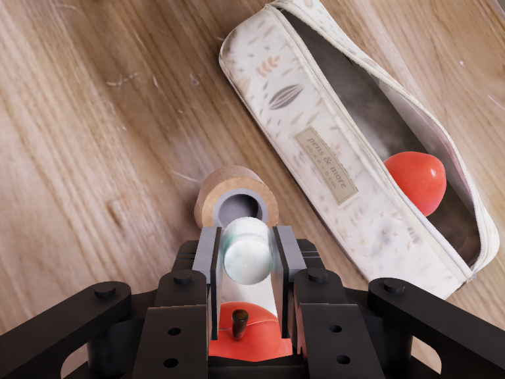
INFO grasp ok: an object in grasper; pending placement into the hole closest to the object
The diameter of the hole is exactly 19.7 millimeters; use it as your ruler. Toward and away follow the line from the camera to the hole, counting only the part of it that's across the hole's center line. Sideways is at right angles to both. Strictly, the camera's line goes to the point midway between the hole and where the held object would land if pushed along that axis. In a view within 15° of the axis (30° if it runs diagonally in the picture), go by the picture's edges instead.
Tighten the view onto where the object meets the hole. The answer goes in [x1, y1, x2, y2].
[180, 160, 320, 300]
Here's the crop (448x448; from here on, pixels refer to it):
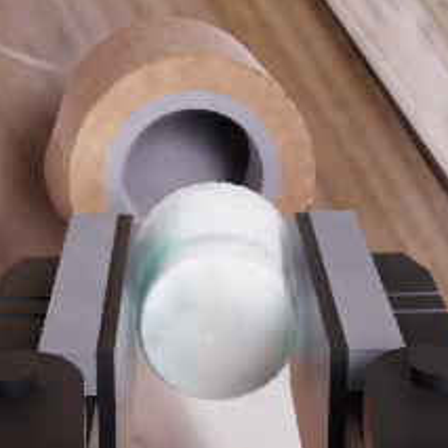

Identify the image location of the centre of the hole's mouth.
x=192, y=178

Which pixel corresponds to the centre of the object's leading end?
x=214, y=259

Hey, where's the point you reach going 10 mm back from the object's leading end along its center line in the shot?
x=216, y=292

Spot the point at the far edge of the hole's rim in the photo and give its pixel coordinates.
x=219, y=240

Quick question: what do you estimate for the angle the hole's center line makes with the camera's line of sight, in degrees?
17

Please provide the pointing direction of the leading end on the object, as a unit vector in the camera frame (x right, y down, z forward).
[-0.03, -0.24, 0.97]

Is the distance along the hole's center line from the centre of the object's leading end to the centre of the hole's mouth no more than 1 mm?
No

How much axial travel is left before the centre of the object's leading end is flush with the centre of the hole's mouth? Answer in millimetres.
33 mm

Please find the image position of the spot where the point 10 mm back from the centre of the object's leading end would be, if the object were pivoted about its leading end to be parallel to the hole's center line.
x=226, y=290

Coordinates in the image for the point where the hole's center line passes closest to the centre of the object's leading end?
x=227, y=256

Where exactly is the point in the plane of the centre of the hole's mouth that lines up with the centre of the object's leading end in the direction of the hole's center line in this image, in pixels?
x=181, y=181
